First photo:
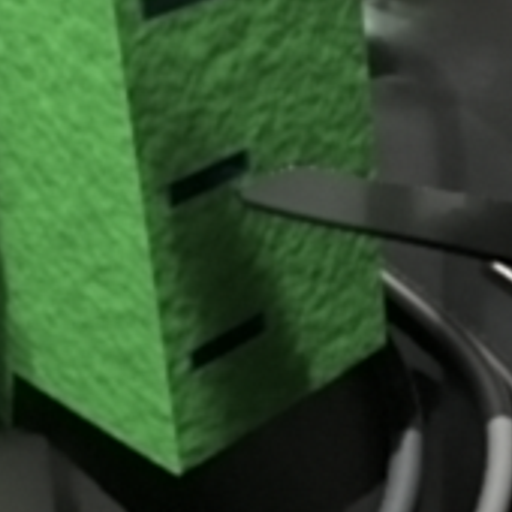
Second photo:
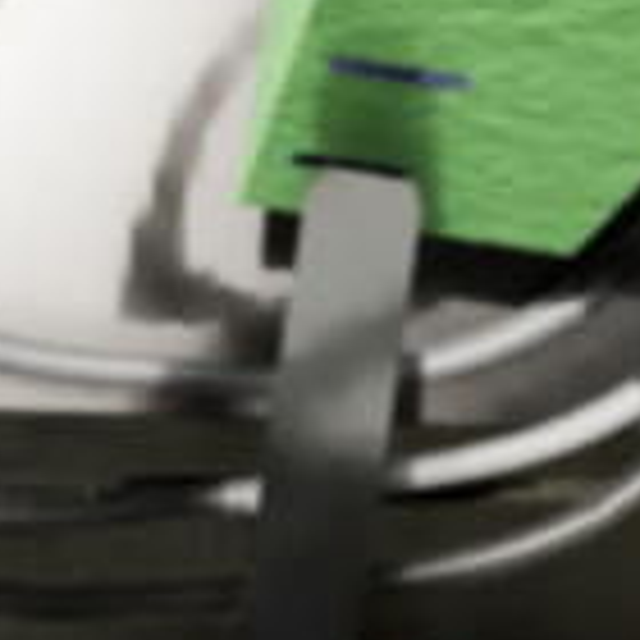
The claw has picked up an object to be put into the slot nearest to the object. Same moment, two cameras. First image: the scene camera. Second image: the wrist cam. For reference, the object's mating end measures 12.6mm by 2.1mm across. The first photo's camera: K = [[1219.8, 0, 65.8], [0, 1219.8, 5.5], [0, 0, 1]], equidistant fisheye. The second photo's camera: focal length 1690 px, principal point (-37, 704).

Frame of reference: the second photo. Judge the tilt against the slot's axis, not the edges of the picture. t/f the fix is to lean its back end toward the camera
false
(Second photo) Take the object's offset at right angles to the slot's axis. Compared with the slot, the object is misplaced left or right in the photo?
Left
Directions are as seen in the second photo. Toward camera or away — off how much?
4 mm toward the camera.
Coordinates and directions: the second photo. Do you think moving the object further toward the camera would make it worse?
Yes
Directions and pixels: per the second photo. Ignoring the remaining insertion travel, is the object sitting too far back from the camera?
No.
